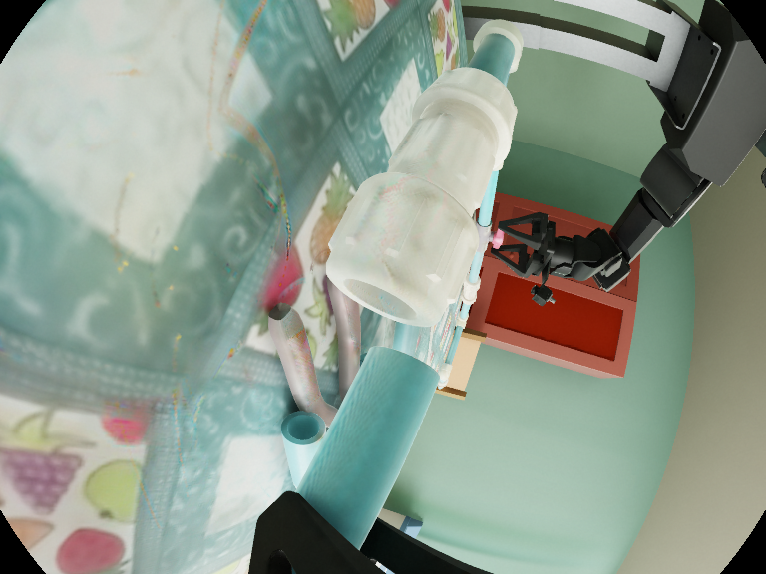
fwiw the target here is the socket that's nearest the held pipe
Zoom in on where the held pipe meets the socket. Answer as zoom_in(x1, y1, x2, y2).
zoom_in(300, 190, 600, 490)
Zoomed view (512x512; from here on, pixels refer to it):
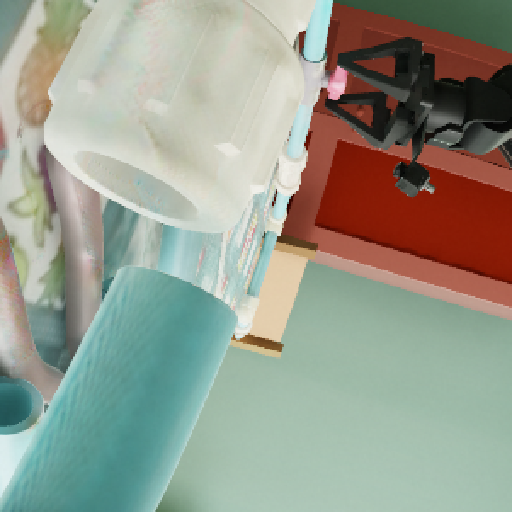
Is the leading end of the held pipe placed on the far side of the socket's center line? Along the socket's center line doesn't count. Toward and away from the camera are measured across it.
yes
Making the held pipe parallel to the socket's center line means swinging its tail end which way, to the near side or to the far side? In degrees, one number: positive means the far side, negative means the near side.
10
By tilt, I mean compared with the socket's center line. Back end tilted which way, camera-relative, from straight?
Toward the camera.
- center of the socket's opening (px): (134, 188)
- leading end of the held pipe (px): (180, 292)
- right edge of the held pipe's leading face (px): (238, 319)
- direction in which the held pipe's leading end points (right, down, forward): [0.42, -0.79, 0.45]
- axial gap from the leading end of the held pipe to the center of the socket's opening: 11.7 mm
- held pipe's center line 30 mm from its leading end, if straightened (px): (100, 458)
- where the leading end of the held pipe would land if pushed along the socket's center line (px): (209, 227)
